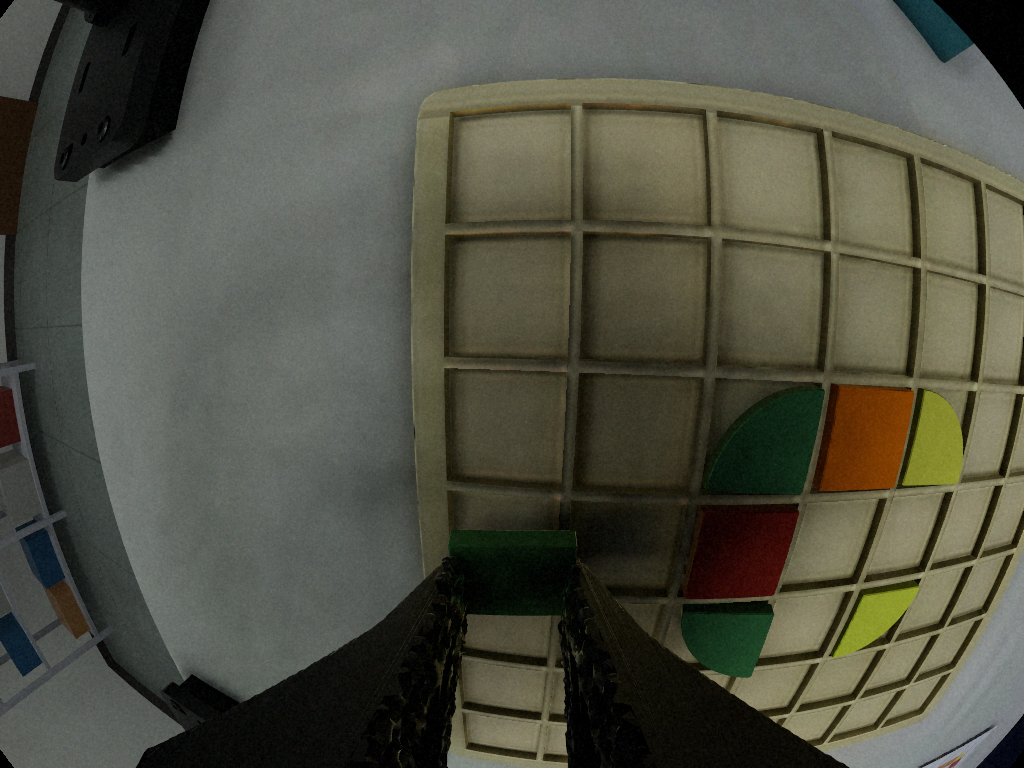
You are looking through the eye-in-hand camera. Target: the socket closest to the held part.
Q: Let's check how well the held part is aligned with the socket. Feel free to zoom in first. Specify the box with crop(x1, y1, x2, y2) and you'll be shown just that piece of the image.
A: crop(380, 440, 630, 690)
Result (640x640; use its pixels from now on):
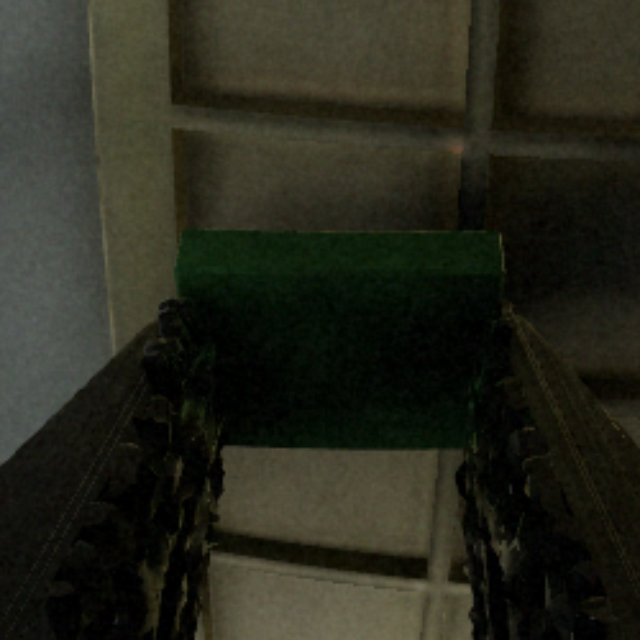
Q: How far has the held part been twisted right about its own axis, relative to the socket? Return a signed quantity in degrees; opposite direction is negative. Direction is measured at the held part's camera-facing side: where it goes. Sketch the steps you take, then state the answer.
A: Across its leading end, its midline runs from (197, 325) to (491, 327)
Matched to the socket, that would run from (197, 324) to (491, 328)
So it's rolled about 1° left
Answer: -1
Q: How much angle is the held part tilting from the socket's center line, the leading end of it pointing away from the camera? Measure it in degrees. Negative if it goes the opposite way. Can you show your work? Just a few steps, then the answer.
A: Leading end at (343, 329)
10 mm back along its center line: (339, 420)
If it were straight, that would be at (321, 397)
The difference has a component of 20.3 px away from the camera
At about 9.08 px/mm, that's 20.3 / 9.08 = 2.2 mm
Its back end leans asin(2.2 / 10) = 13° that way, so its leading end points towards the camera
Answer: -13
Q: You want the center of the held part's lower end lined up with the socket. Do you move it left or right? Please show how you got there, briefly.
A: Leading end at (343, 329), socket at (312, 266)
Gap along the axis ≈ 10.1 mm
Pushed straight in, it lands at (362, 270)
Its miss has a component of 48.8 px right
Scale that way ≈ 10.4 px/mm
Offset = 48.8 / 10.4 = 4.7 mm
Answer: Left
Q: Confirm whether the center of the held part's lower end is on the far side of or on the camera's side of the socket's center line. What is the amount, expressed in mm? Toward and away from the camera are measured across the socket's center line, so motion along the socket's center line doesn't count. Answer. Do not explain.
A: Camera's side, 1.5 mm
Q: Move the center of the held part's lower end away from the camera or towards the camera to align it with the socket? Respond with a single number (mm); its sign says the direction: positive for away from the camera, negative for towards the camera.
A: +1.5
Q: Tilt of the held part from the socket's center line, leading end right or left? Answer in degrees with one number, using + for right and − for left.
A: -12
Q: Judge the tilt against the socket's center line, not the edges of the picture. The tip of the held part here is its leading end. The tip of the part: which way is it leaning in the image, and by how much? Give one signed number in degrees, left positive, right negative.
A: 12°
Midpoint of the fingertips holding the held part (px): (343, 358)
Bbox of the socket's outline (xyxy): [169, 124, 463, 391]
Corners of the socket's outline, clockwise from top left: (169, 124), (463, 152), (446, 391), (182, 358)
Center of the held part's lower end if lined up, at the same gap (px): (289, 324)
